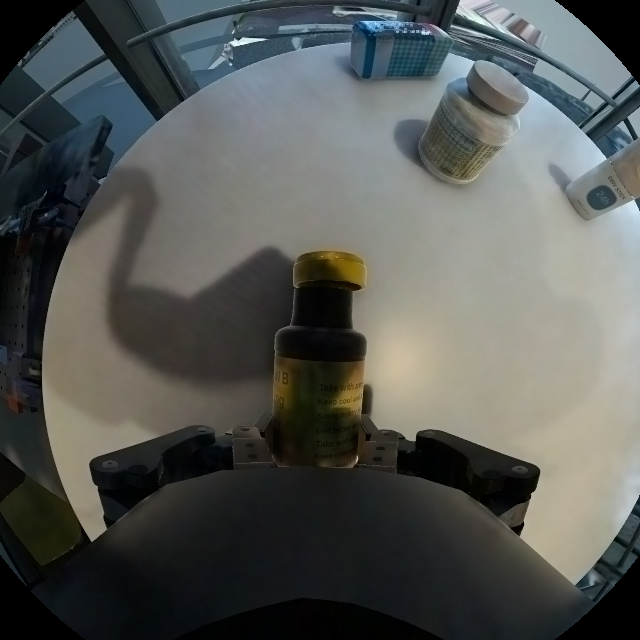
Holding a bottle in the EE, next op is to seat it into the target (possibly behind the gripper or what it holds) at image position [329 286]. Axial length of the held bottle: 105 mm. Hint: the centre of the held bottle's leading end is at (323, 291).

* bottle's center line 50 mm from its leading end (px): (318, 383)
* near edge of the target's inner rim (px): (330, 280)
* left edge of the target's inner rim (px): (297, 285)
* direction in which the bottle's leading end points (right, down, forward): [0.06, -1.00, 0.04]
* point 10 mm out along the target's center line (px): (328, 304)
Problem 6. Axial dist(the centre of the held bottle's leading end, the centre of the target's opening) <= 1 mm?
no
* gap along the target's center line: 3.7 mm
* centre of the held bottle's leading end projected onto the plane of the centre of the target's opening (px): (324, 285)
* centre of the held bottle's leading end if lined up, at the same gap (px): (329, 293)
